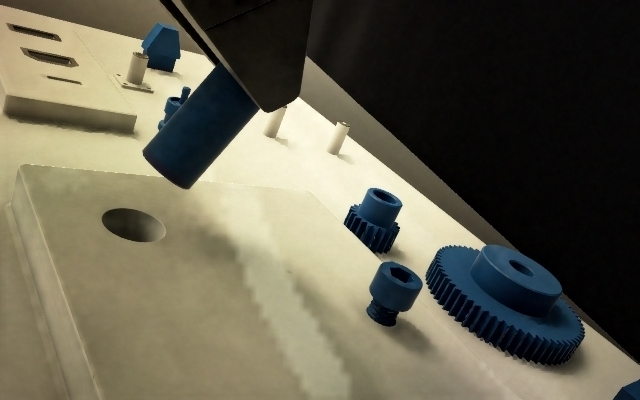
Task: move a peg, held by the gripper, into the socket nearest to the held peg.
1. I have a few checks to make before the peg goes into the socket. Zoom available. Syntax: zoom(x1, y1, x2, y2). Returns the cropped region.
zoom(40, 30, 300, 290)
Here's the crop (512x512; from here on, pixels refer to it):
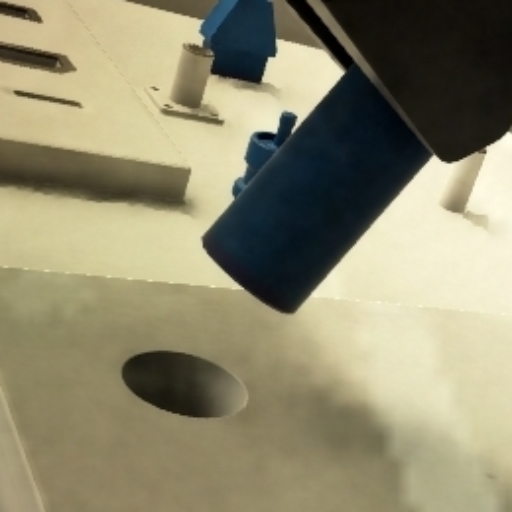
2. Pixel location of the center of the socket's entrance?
[186, 382]
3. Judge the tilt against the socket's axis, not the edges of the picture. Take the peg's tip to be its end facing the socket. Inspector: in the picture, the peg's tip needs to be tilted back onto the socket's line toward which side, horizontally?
Right
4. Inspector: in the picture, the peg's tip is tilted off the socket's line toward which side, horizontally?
Left
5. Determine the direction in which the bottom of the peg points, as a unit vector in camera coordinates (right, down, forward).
[-0.67, 0.74, 0.04]
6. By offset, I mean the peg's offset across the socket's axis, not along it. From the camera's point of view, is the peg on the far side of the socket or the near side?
The far side
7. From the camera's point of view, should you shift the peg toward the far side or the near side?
The near side
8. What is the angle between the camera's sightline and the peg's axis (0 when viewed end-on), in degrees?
80°
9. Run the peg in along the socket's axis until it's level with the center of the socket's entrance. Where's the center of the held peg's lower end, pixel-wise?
[216, 375]
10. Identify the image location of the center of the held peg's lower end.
[246, 277]
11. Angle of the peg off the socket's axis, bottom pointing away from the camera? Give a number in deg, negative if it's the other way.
-12
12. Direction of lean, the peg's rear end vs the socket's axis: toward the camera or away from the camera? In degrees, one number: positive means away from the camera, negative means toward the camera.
12
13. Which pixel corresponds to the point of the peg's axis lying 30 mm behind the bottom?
[391, 113]
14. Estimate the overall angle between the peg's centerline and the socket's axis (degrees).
26°
